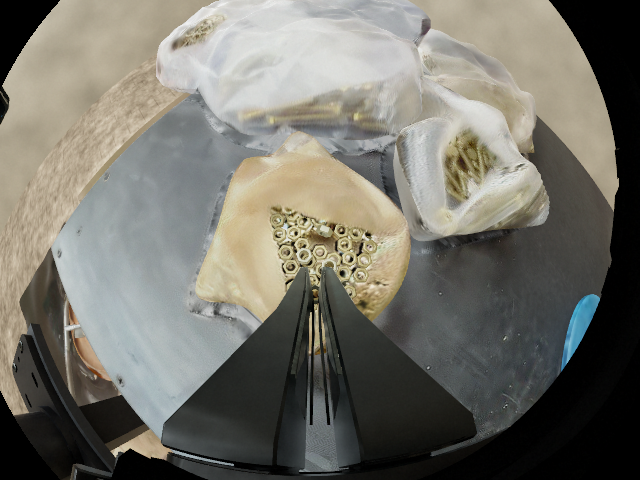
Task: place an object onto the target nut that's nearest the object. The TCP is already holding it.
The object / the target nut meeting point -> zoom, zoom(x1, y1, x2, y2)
zoom(260, 220, 360, 320)
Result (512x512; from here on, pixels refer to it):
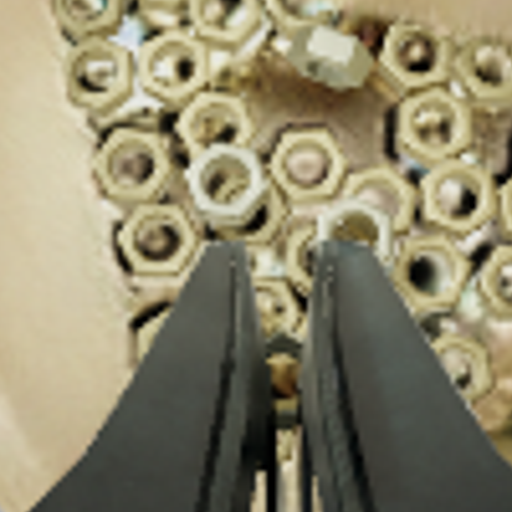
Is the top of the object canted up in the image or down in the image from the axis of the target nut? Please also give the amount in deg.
Unclear from this view: somewhere between 4.0 deg down and 38.0 deg down. A closer look or another angle would help.
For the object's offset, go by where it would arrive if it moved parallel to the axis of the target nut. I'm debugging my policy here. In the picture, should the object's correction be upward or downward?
Upward
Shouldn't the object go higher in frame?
Yes
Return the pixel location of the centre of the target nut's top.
(261, 312)
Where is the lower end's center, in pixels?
(280, 372)
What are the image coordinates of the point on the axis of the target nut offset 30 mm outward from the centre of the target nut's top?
(264, 257)
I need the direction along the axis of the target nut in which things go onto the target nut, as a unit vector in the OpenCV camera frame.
[-0.04, 0.31, 0.95]
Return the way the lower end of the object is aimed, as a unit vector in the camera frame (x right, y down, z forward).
[-0.02, -0.04, 1.00]
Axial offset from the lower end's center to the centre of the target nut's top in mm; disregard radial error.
Unclear when looking along the axis: roughly 8 to 22 mm. A side view would settle it.
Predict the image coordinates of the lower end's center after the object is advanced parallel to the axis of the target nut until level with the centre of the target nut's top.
(276, 392)
